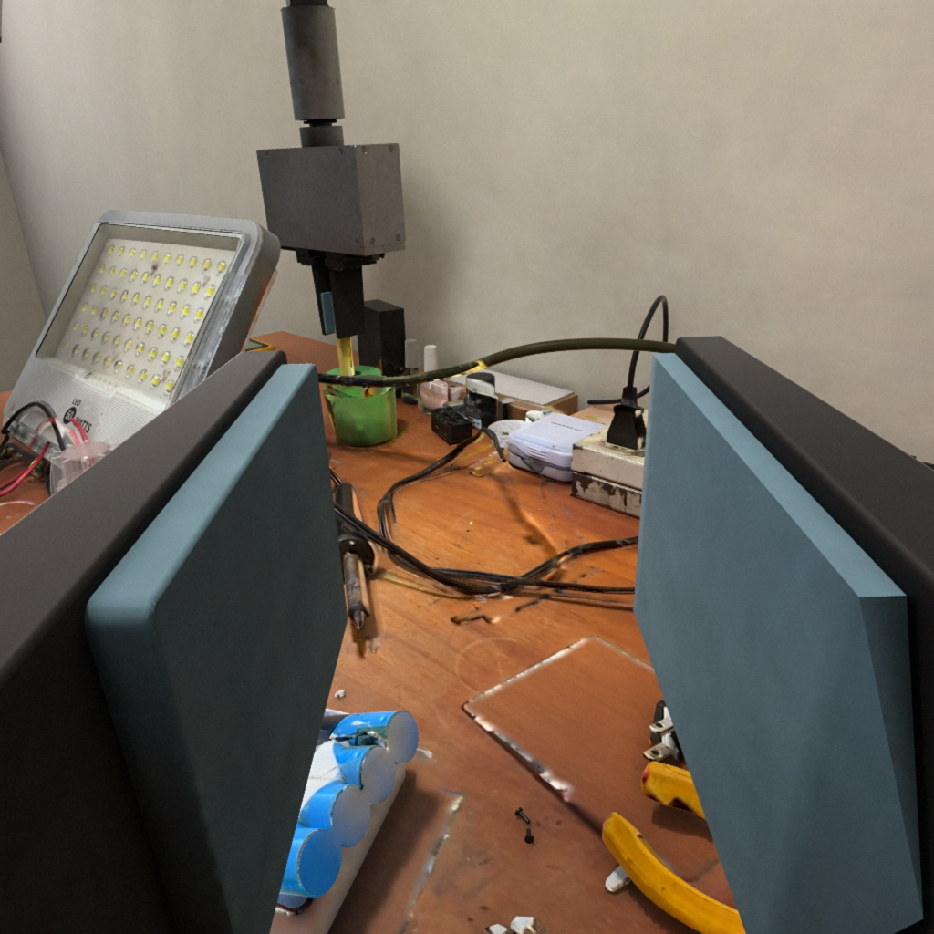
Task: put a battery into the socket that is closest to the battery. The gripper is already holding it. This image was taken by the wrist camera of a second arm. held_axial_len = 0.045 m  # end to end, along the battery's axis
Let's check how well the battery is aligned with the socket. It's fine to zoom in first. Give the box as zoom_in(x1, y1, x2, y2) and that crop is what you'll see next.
zoom_in(300, 290, 400, 390)
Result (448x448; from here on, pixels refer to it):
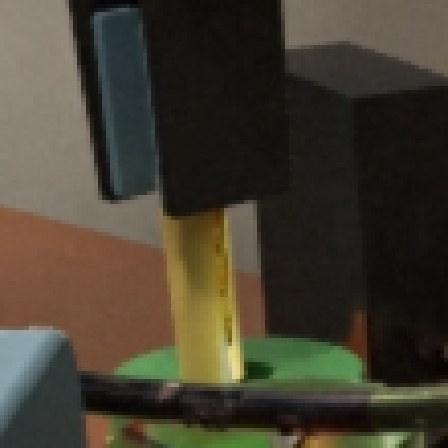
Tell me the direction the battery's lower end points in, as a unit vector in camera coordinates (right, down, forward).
[0.04, 0.91, 0.41]
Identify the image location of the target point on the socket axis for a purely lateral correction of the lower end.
(234, 367)
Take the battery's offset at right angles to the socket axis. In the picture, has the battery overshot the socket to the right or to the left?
It has overshot to the left.
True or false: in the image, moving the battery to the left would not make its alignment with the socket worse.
False
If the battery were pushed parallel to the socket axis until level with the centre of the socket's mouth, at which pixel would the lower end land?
(212, 383)
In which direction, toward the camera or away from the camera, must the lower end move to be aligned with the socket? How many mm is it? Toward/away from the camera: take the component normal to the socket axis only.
Unclear from this view: probably between 0.0 mm and 13.0 mm away. I'd look again from closer, or from another side.
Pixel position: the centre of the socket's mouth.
(235, 373)
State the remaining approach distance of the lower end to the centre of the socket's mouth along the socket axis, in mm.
1.3 mm
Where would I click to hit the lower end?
(212, 377)
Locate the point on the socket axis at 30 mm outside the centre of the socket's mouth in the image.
(222, 238)
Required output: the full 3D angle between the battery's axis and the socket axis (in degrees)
1°
